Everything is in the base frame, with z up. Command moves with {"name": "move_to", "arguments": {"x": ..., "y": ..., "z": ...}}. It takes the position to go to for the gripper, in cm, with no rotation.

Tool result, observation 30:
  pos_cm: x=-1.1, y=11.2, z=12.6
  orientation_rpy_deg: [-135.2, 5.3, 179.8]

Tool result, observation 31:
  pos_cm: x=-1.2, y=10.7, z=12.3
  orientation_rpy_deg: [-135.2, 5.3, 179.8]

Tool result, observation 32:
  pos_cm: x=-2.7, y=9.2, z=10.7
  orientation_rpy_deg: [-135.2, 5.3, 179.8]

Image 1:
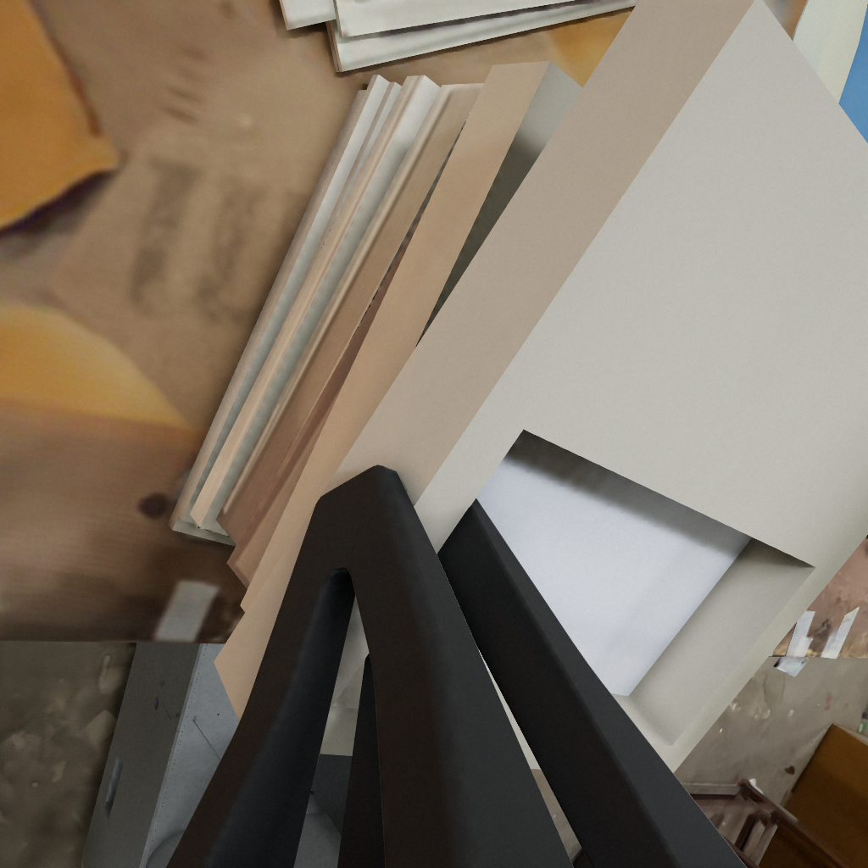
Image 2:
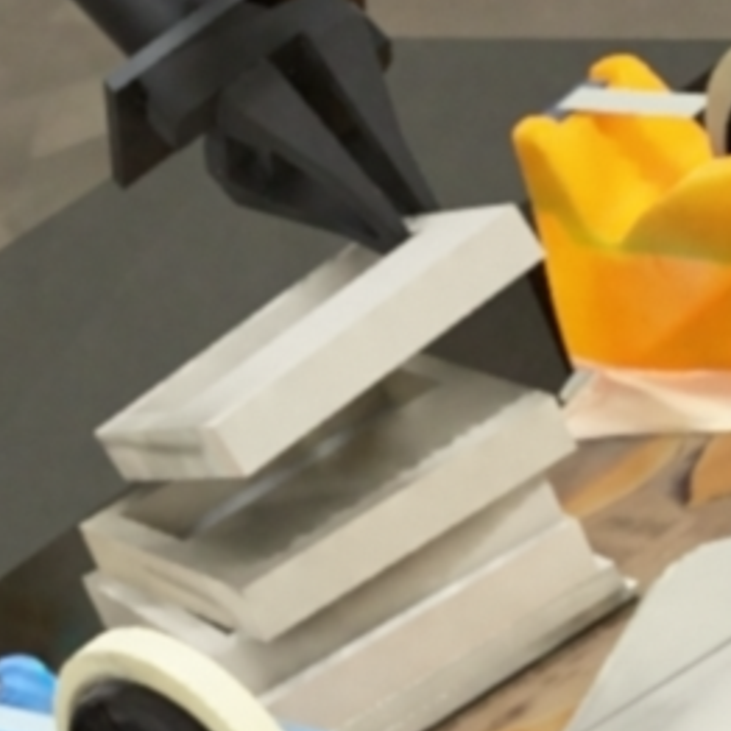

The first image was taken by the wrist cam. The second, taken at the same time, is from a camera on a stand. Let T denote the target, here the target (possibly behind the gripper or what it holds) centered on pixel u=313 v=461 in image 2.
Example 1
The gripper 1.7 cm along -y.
{"name": "move_to", "arguments": {"x": -2.7, "y": 7.5, "z": 10.7}}

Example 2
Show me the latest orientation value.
[-135.2, 5.3, 179.8]

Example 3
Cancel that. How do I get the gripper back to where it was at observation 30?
{"name": "move_to", "arguments": {"x": -1.1, "y": 11.2, "z": 12.6}}
